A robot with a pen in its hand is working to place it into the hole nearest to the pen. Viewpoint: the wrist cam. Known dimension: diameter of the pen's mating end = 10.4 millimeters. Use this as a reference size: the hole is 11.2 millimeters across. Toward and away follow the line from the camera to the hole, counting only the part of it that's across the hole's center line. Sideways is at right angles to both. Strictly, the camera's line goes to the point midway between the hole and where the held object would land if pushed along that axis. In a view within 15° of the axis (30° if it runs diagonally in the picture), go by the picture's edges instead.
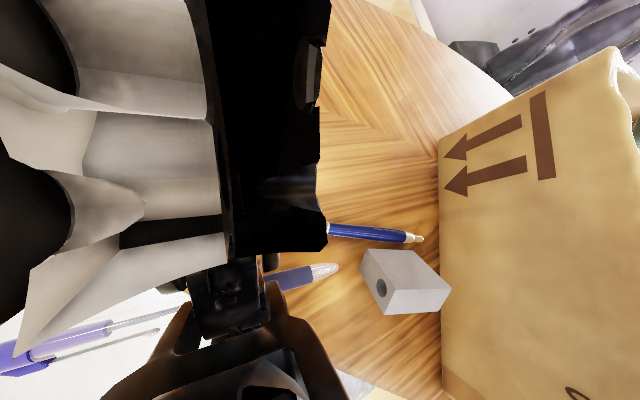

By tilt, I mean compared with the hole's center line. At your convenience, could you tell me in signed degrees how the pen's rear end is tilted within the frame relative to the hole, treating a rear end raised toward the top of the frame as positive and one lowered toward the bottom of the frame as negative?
-14°
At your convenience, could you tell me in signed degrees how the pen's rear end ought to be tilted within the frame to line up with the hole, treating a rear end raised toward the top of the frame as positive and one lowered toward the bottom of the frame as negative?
+14°
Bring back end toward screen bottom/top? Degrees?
Toward screen top, 14°
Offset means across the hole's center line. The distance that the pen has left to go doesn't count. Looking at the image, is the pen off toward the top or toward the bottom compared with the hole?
It's off toward the top of the image.
